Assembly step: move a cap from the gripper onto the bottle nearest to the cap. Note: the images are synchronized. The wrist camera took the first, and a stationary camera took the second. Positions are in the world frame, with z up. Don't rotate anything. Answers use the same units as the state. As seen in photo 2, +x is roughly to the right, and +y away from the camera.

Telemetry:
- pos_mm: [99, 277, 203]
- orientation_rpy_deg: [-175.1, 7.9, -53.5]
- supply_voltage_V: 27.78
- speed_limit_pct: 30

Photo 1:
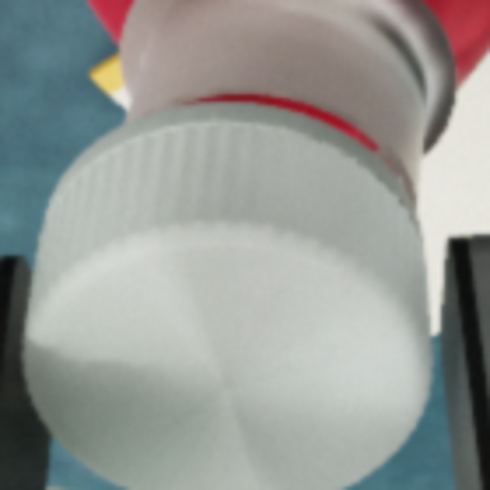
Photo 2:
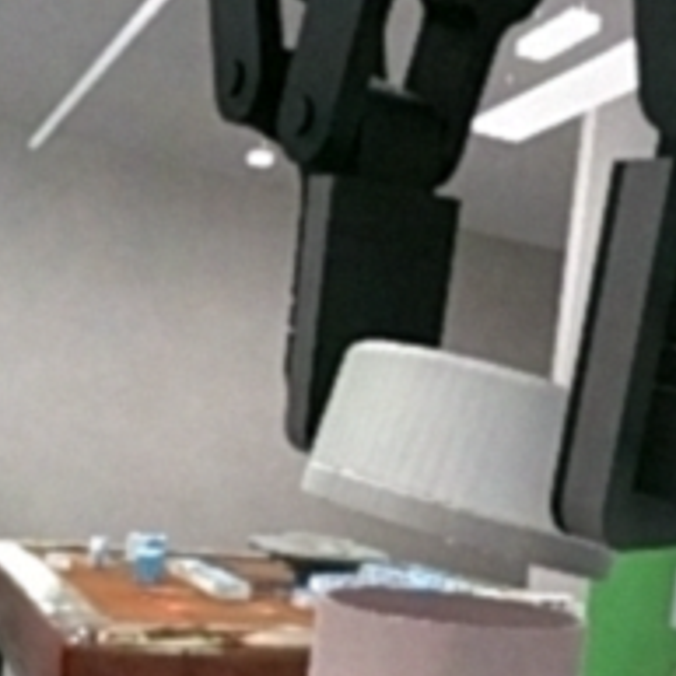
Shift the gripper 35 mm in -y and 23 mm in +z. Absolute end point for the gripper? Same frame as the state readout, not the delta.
[99, 242, 226]
